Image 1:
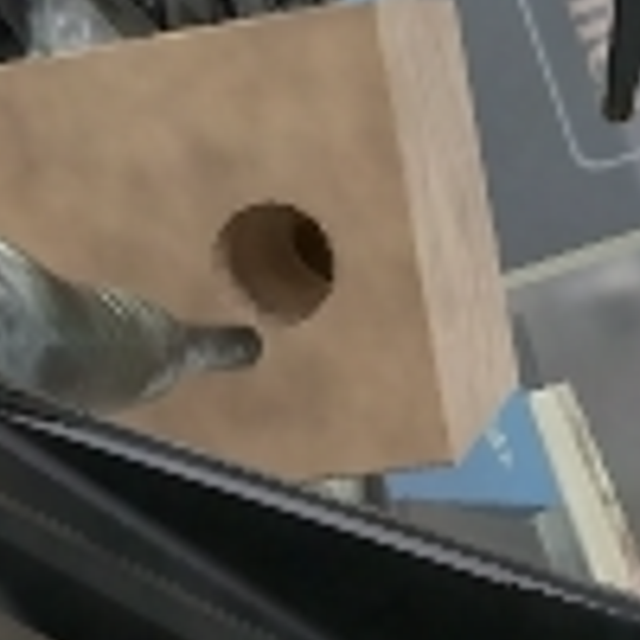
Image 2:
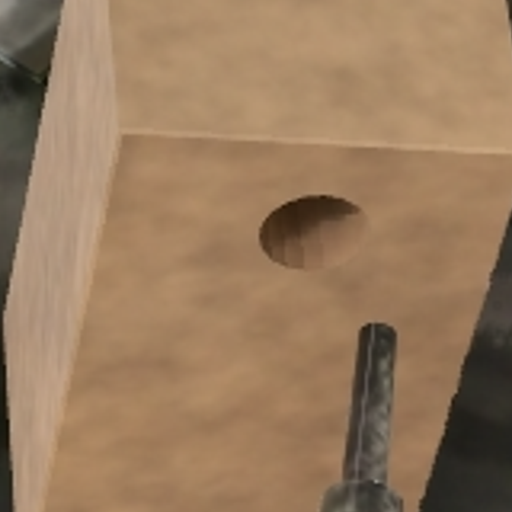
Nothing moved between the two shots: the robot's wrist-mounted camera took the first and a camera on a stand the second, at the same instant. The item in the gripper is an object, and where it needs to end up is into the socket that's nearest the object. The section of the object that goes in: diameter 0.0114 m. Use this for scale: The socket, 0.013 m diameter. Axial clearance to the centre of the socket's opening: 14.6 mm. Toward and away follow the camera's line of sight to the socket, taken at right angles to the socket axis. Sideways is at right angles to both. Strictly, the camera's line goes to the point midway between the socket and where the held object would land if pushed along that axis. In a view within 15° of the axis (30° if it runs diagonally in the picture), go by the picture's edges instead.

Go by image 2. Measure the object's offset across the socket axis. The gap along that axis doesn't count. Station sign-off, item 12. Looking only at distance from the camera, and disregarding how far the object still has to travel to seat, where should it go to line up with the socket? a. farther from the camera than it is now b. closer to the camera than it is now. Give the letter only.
b

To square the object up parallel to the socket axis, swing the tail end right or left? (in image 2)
Right

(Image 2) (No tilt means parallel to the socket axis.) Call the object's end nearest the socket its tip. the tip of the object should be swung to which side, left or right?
left

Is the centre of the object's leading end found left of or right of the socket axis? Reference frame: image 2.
Right

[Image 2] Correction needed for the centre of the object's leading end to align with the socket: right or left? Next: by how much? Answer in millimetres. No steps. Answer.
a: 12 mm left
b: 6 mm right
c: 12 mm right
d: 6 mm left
d
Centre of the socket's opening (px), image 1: (272, 265)
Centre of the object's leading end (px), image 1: (241, 346)
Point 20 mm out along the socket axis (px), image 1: (218, 292)
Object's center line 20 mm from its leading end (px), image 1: (151, 350)
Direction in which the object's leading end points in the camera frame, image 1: [0.41, 0.09, 0.91]
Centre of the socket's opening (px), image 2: (315, 233)
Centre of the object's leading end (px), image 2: (377, 334)
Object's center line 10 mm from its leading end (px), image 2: (371, 406)
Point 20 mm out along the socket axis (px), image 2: (331, 366)
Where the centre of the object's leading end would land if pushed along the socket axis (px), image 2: (365, 237)
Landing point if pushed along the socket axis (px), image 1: (278, 323)
